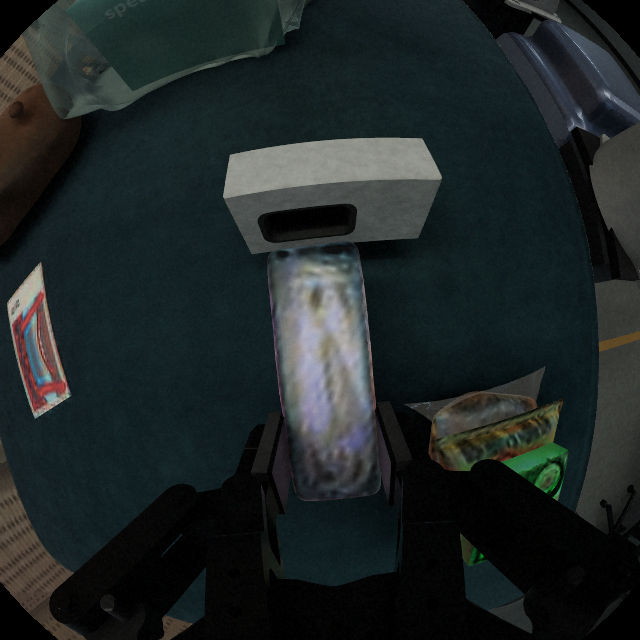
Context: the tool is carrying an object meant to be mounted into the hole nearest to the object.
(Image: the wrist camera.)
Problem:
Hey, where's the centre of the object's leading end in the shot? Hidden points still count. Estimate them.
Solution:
(312, 250)

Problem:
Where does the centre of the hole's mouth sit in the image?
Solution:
(308, 224)

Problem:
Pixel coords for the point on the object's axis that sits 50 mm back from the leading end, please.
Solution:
(325, 368)

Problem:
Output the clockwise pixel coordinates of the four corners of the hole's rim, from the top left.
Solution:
(261, 215), (351, 205), (349, 233), (270, 242)

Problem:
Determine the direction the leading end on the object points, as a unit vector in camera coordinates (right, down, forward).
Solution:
[-0.11, -0.98, 0.15]

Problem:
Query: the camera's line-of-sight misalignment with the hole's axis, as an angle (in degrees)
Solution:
52.1°

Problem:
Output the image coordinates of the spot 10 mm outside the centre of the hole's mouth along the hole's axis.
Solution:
(309, 241)

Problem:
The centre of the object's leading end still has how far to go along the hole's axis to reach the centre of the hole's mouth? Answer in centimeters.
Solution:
1.47 cm

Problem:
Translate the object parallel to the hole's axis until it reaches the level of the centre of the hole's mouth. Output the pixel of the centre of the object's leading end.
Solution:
(309, 223)

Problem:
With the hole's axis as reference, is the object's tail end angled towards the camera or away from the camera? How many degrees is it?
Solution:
away, 10.1°

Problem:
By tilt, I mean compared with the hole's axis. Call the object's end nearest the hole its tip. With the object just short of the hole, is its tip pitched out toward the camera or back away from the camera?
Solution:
Out toward the camera

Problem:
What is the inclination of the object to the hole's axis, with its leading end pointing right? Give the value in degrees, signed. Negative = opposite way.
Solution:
-1.0

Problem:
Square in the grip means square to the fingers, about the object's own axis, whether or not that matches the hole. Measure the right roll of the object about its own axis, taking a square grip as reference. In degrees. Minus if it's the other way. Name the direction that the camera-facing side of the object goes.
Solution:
-0.9

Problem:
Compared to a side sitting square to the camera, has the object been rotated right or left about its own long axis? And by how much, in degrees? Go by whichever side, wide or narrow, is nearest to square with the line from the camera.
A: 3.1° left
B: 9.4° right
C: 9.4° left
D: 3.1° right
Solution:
A
